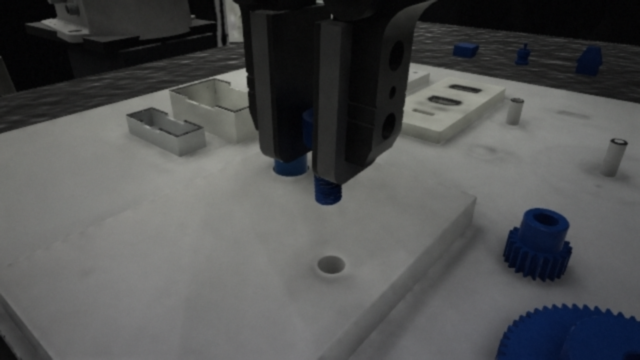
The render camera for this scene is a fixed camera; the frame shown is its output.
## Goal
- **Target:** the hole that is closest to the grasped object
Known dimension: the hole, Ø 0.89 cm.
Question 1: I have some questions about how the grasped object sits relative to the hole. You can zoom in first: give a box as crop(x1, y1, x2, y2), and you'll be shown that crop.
crop(240, 150, 410, 320)
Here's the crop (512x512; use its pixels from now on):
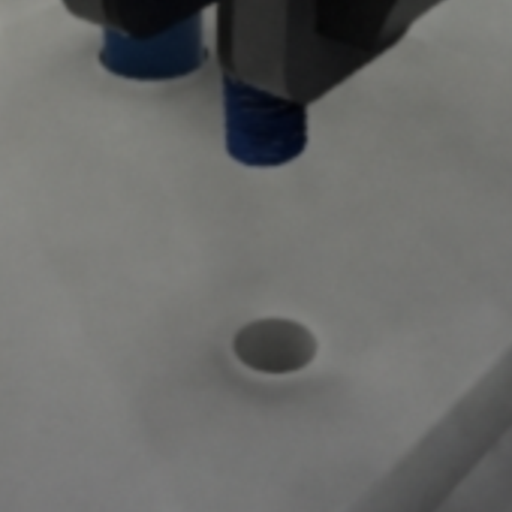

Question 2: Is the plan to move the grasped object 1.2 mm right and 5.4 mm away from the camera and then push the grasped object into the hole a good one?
Not yet. Swing the grasped object's rear end 2° right and 3° away from the camera, pivoting on its leading end. Then make that move, and guide it straight in.
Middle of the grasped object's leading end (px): (266, 146)
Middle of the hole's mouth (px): (275, 343)
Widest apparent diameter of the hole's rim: 81 px
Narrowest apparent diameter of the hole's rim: 53 px
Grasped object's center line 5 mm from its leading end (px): (265, 102)
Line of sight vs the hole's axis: 50°
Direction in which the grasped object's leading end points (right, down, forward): [0.04, 0.85, 0.53]
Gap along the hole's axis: 28.9 mm
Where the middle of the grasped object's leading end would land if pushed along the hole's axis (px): (264, 376)
